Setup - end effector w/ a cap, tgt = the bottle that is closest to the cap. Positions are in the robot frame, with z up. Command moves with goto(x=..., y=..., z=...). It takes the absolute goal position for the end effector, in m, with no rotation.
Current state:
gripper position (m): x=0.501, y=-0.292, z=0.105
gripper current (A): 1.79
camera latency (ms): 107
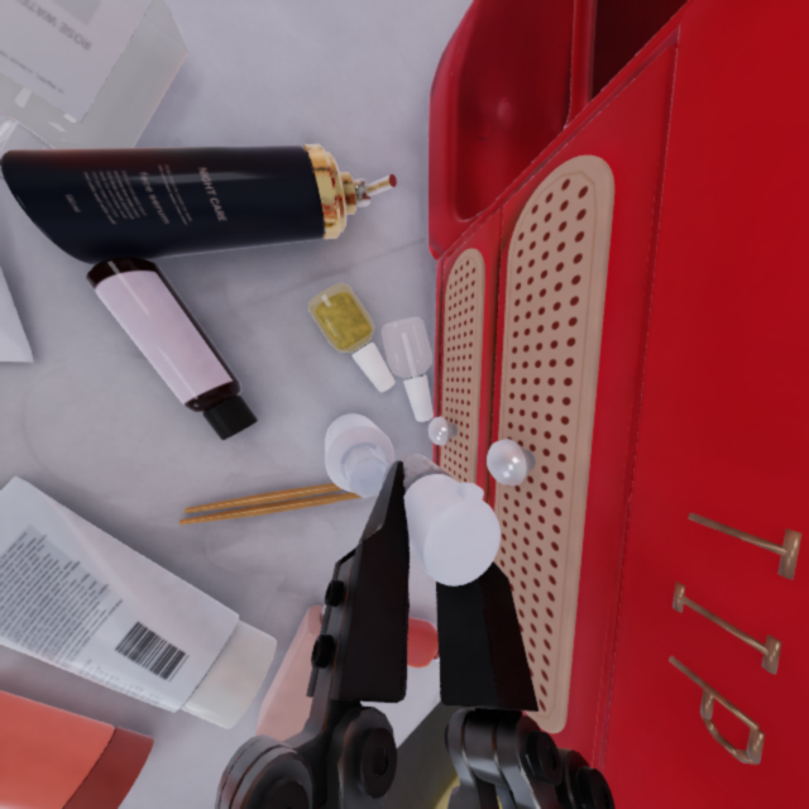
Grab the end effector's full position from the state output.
x=0.501, y=-0.292, z=0.105

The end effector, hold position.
goto(x=0.501, y=-0.292, z=0.105)
